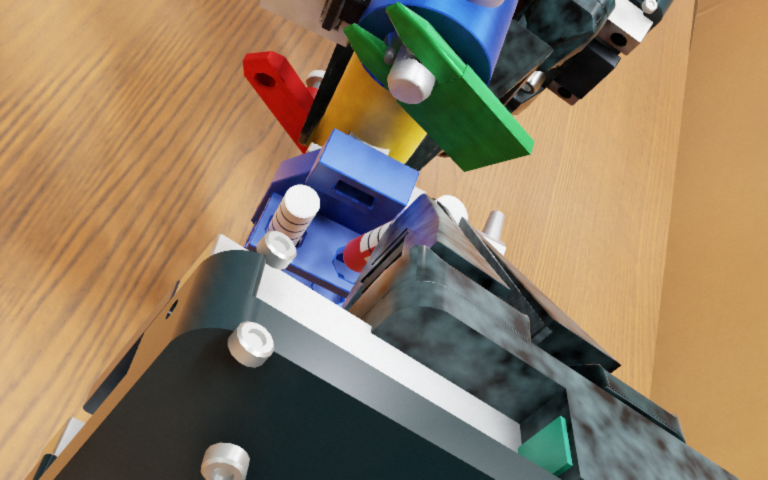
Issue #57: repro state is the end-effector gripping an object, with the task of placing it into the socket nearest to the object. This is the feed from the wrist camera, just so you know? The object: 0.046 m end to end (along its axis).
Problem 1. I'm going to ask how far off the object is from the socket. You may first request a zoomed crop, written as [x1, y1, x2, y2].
[300, 210, 400, 310]
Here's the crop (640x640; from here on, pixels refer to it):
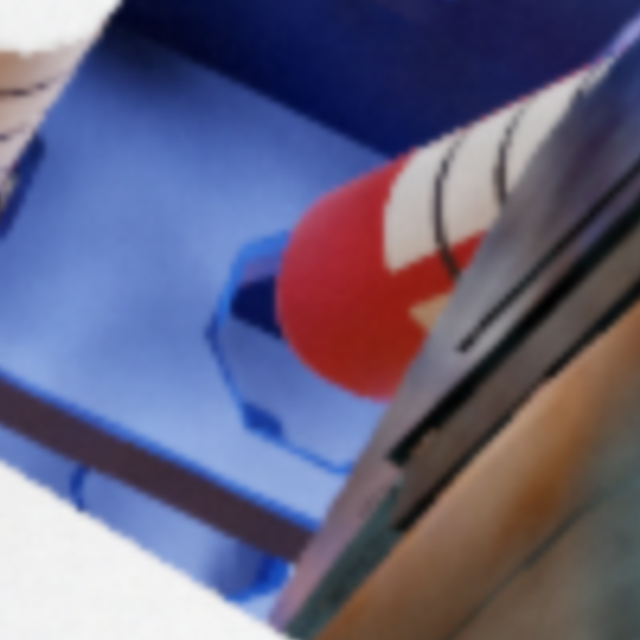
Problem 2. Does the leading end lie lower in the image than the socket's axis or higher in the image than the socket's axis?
lower
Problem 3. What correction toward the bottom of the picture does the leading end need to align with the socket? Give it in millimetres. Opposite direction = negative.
-1.9
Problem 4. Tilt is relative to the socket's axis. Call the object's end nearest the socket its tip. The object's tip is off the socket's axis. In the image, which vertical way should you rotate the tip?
Down
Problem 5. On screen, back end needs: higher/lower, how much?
Higher, 7°
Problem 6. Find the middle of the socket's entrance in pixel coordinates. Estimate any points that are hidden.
[336, 345]
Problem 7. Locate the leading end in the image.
[348, 306]
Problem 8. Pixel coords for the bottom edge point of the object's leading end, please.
[341, 400]
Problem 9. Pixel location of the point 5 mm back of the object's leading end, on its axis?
[404, 281]
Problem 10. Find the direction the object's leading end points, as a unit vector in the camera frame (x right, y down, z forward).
[-0.48, 0.22, 0.85]
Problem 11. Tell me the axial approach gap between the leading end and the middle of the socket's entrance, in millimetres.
9.0 mm
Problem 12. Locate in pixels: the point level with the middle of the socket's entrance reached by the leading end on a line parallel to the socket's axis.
[282, 380]
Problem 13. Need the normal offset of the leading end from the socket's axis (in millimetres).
3.0 mm
